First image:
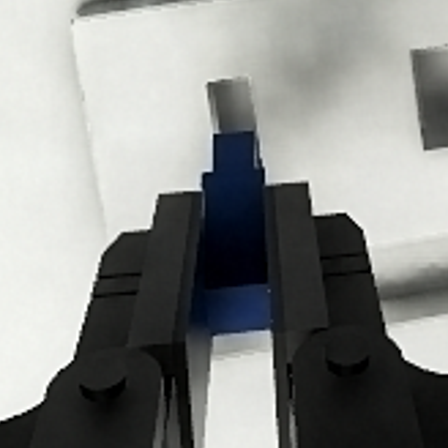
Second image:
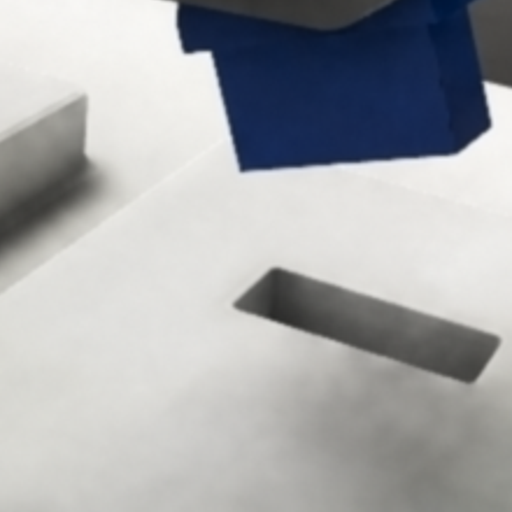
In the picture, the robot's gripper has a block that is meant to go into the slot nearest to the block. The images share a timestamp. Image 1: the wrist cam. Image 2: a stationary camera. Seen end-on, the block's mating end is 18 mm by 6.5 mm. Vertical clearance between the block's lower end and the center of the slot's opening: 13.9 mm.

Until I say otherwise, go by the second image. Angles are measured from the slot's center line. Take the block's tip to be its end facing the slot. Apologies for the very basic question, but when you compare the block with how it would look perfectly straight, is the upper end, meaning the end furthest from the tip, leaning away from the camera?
Yes

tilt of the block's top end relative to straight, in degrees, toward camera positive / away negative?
-9°

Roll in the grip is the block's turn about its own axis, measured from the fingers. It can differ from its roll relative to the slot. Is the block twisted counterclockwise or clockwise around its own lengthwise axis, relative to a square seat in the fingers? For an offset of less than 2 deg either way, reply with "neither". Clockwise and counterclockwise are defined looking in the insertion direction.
neither

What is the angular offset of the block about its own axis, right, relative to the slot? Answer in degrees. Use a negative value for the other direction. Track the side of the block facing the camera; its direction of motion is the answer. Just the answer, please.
-5

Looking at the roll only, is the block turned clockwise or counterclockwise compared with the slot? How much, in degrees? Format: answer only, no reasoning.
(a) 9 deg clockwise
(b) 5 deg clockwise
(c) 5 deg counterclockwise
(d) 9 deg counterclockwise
b

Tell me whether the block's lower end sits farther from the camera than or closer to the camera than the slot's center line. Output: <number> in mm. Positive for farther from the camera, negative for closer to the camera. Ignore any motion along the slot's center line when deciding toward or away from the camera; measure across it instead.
+0.3
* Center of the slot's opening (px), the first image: (235, 132)
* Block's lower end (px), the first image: (237, 174)
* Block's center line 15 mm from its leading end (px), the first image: (238, 247)
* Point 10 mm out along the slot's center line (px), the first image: (234, 154)
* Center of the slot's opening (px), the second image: (368, 321)
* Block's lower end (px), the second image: (364, 149)
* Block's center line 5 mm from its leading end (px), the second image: (349, 83)
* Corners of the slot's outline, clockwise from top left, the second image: (230, 306), (274, 265), (505, 336), (472, 383)
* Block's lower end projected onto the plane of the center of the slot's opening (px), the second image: (342, 316)
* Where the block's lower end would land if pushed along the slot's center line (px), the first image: (239, 142)
